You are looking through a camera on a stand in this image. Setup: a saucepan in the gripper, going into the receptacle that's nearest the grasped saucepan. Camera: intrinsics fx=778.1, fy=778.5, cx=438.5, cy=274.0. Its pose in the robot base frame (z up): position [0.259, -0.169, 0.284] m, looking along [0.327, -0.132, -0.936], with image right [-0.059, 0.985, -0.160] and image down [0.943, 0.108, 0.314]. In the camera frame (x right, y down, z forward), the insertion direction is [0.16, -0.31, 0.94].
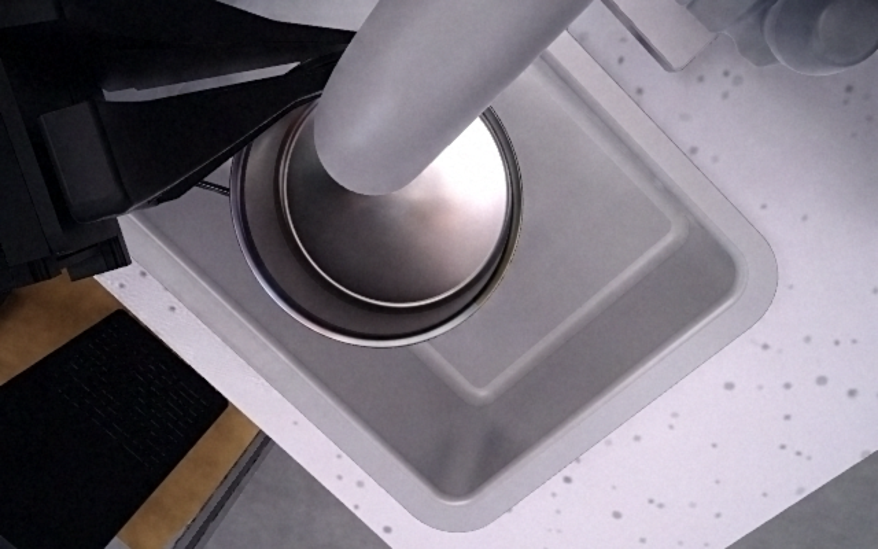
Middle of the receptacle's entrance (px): (379, 197)
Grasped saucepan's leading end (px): (393, 193)
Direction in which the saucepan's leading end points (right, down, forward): [0.19, -0.20, 0.96]
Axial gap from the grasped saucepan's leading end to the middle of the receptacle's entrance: 17.7 mm
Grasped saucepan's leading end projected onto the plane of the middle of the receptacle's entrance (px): (403, 182)
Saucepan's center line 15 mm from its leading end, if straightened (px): (384, 202)
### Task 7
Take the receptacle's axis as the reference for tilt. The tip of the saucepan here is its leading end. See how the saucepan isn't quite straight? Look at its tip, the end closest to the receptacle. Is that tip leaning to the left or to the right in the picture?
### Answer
Right
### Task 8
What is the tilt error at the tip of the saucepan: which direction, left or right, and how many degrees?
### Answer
Right, 2°
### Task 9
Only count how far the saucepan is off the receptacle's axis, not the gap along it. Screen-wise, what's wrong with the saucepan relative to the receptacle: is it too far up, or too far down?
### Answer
It's too far up on the screen.
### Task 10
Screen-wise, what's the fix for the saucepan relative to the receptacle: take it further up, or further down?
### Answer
Take it further down on the screen.
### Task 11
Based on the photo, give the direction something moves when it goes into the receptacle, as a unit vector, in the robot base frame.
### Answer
[0.00, 0.00, -1.00]
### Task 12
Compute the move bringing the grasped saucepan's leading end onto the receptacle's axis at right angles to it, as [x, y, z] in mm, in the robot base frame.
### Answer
[6.6, -9.0, 0.0]
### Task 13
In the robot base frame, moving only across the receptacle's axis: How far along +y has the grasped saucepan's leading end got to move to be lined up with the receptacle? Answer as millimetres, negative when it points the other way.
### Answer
-9.0
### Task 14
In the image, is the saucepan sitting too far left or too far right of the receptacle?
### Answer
Right
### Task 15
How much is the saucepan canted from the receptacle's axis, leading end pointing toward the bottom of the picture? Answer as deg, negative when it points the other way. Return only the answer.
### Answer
+7
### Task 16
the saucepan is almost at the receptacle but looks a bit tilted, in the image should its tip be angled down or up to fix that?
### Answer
its tip should be angled up.
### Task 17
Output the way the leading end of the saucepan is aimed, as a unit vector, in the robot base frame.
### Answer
[0.11, 0.04, -0.99]
